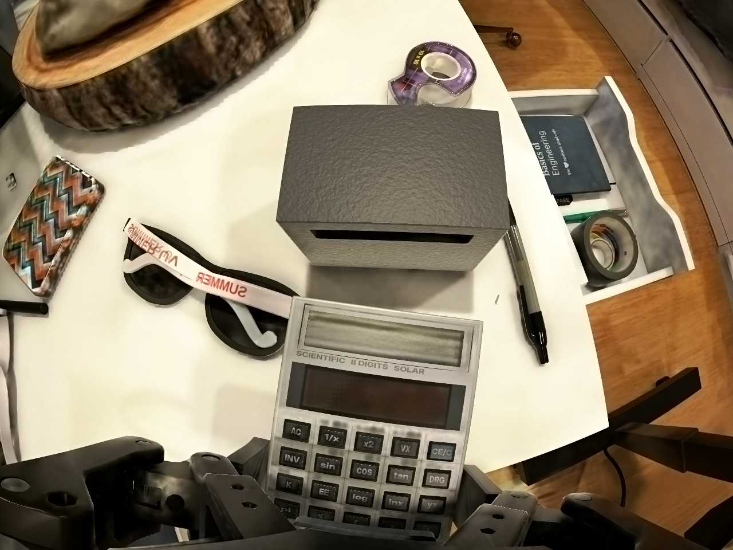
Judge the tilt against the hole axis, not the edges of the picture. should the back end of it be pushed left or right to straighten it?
right
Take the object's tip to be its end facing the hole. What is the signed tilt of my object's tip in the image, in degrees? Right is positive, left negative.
5°
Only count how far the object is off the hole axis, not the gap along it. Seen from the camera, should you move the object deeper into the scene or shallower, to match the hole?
Deeper
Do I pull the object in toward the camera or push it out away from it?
Push it out away from the camera, 23.6 mm.
